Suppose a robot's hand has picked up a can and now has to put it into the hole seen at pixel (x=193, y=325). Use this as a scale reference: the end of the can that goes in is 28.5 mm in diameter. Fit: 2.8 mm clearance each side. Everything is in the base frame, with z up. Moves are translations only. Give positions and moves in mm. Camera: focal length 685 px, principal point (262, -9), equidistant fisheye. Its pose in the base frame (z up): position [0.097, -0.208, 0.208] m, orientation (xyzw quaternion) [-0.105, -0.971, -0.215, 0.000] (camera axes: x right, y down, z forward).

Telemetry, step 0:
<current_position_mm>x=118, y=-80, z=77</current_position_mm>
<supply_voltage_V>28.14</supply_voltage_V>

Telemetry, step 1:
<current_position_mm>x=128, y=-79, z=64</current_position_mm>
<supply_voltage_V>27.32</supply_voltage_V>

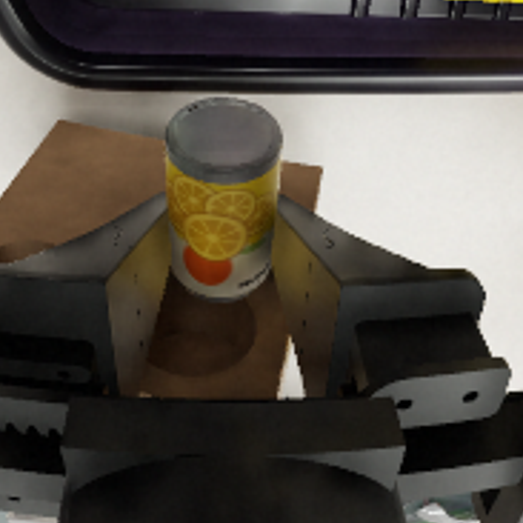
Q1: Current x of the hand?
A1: 128
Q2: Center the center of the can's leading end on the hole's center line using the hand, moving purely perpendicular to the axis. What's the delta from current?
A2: x=7, y=-2, z=19
